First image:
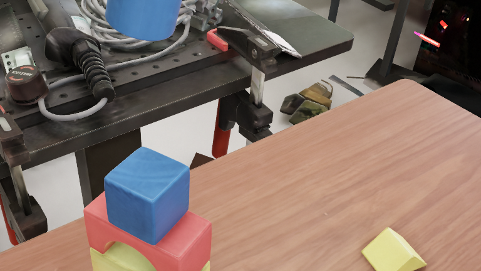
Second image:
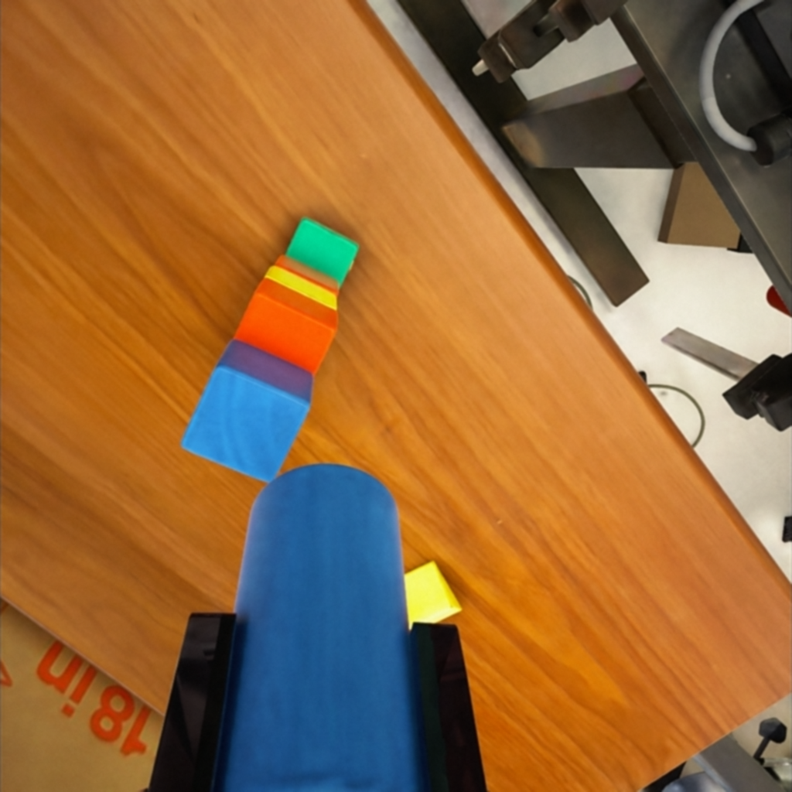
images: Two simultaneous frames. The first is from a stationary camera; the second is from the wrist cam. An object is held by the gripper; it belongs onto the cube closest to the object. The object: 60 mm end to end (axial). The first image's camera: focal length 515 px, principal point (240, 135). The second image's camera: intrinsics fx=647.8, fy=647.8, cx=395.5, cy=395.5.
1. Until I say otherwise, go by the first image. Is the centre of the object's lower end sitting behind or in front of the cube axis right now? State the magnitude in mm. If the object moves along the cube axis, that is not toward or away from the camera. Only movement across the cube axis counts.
behind, 25 mm

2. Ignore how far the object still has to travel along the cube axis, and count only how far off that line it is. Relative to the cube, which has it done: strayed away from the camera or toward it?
away

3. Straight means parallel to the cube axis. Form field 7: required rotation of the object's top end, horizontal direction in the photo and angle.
Left, 12°

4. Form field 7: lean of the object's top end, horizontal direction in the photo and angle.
Right, 12°

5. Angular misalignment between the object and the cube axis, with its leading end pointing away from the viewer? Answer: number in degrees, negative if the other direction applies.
3

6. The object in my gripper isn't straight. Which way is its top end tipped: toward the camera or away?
Toward the camera.

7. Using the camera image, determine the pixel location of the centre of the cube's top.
(147, 171)

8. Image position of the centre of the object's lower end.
(140, 22)

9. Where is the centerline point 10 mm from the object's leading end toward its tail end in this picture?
(144, 2)

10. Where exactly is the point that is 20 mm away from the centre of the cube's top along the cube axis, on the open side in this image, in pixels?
(145, 137)

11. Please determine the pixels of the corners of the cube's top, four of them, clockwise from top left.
(101, 177), (141, 143), (191, 165), (153, 202)

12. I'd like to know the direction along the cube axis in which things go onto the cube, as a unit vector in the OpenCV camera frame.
[-0.07, 0.79, 0.61]

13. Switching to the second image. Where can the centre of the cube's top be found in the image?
(244, 427)

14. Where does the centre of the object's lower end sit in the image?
(324, 518)

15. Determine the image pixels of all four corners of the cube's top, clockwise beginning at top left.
(215, 362), (312, 405), (271, 486), (177, 449)

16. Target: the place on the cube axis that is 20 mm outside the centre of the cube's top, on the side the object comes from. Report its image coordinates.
(234, 456)

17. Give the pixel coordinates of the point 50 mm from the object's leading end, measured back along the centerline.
(316, 771)

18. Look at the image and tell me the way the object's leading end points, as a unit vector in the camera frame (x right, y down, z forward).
[-0.07, -0.54, 0.84]

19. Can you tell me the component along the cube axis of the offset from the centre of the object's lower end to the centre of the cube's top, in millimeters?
63 mm

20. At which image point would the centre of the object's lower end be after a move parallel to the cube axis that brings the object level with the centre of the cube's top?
(328, 408)

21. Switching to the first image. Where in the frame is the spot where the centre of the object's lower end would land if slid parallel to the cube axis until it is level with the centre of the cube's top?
(145, 138)
